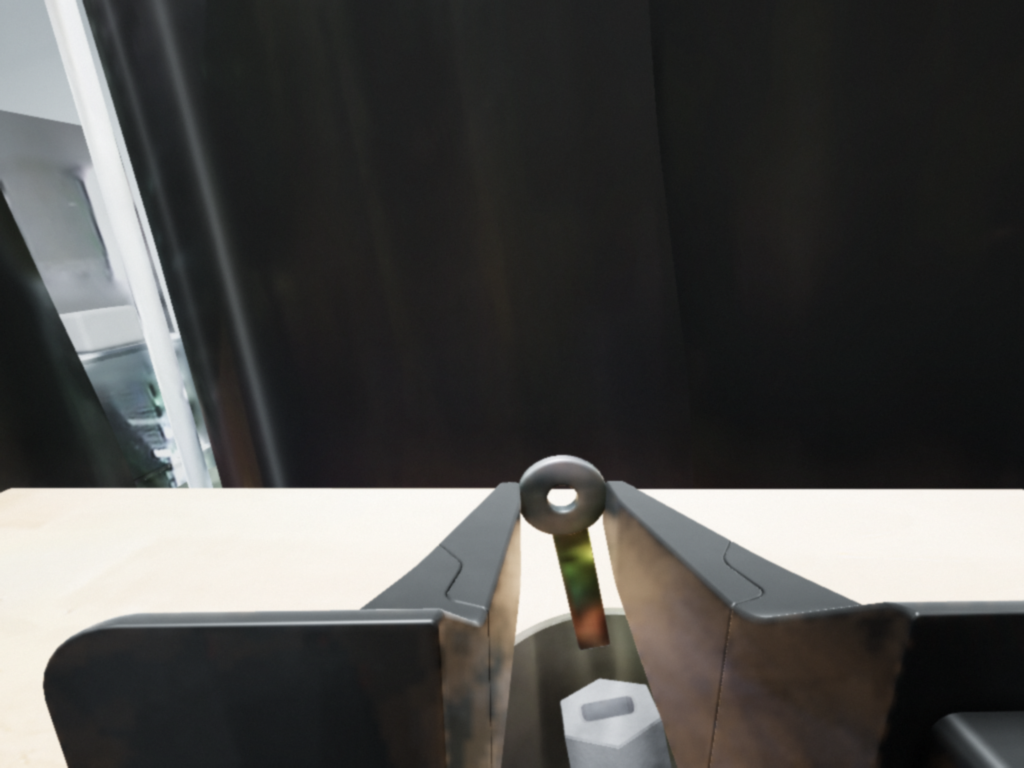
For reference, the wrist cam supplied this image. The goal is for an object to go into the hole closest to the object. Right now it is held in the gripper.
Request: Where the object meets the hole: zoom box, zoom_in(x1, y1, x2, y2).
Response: zoom_in(470, 438, 800, 768)
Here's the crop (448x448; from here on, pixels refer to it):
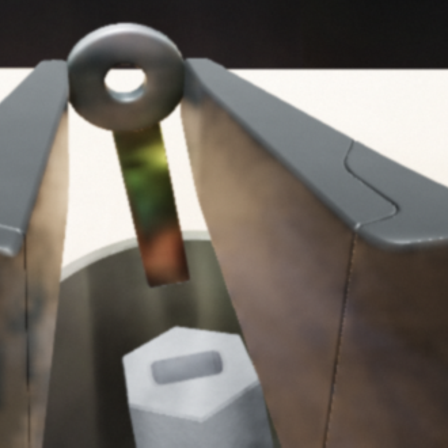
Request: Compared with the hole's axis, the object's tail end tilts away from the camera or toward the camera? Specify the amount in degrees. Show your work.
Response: If it were straight, the object would be seen about 63° from end-on
It's seen about 40° from end-on
Its tail end leans 63 - 40 = 23° toward the camera, so its leading end points away from the camera
Answer: Toward, 23 deg
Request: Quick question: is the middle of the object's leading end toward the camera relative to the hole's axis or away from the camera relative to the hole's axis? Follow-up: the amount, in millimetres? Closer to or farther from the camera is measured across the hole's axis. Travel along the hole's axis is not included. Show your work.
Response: Leading end at (169, 283), hole at (187, 367)
Gap along the axis ≈ 18.5 mm
Pushed straight in, it lands at (189, 383)
Its miss has a component of 16.5 px toward the camera
Scale that way ≈ 3.52 px/mm
Offset = 16.5 / 3.52 = 4.7 mm
Answer: Toward, 4.7 mm
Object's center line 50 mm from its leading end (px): (119, 57)
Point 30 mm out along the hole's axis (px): (156, 211)
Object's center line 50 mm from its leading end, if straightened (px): (117, 17)
